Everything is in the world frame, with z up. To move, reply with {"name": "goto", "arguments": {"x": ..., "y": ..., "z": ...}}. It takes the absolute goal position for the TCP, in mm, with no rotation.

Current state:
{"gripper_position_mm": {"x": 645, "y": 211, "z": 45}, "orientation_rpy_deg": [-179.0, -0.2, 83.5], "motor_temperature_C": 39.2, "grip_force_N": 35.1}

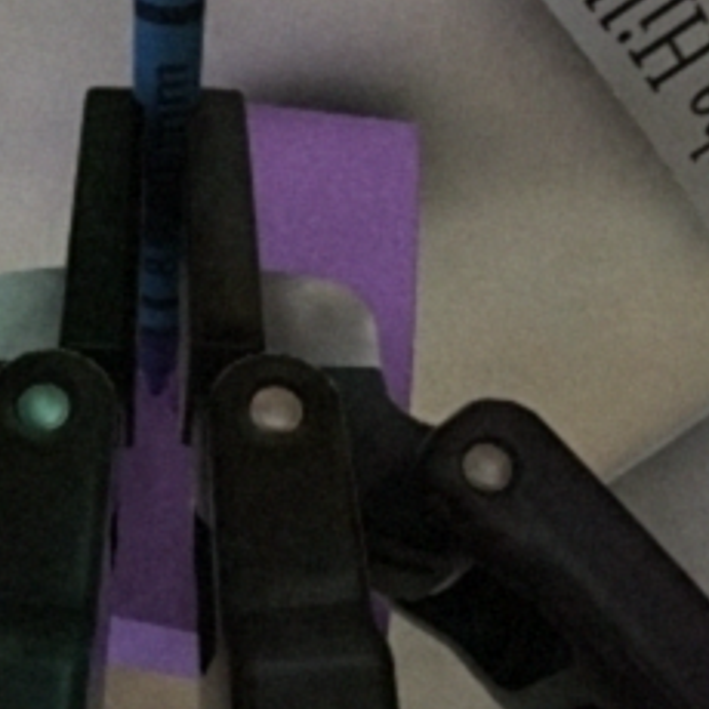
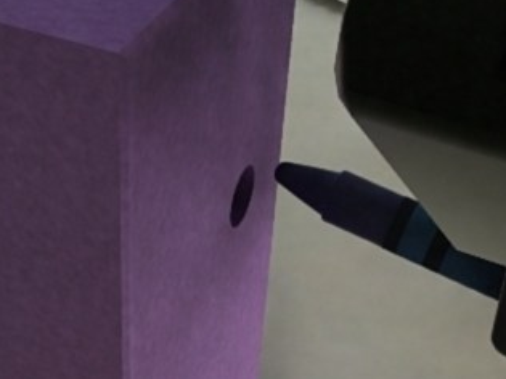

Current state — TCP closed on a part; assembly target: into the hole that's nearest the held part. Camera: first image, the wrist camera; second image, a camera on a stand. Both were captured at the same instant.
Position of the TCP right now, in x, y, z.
{"x": 645, "y": 211, "z": 45}

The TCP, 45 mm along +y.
{"name": "goto", "arguments": {"x": 645, "y": 256, "z": 45}}
